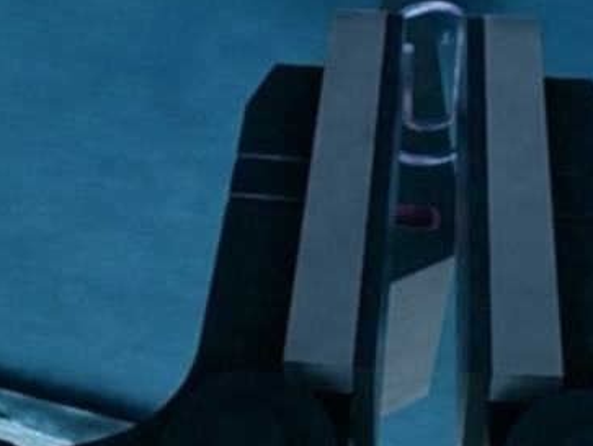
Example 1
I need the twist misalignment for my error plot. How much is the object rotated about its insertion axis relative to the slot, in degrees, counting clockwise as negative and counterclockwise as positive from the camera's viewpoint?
9°
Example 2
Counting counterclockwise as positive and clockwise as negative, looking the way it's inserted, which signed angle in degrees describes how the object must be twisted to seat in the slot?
-9°
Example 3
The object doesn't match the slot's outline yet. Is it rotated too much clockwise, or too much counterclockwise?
It's rotated too much counterclockwise.
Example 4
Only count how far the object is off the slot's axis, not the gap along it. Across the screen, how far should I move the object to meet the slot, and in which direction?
3.2 mm to the left
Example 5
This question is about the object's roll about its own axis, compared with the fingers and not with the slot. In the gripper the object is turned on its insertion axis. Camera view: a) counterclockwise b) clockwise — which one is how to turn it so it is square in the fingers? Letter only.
b
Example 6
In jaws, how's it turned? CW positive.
-8°
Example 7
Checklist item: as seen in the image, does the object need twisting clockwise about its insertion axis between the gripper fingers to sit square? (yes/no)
Yes
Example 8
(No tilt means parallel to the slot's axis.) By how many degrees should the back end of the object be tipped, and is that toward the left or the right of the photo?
3°, toward the right.
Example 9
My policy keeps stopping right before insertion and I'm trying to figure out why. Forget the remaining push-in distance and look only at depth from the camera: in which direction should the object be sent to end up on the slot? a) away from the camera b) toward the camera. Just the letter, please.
b
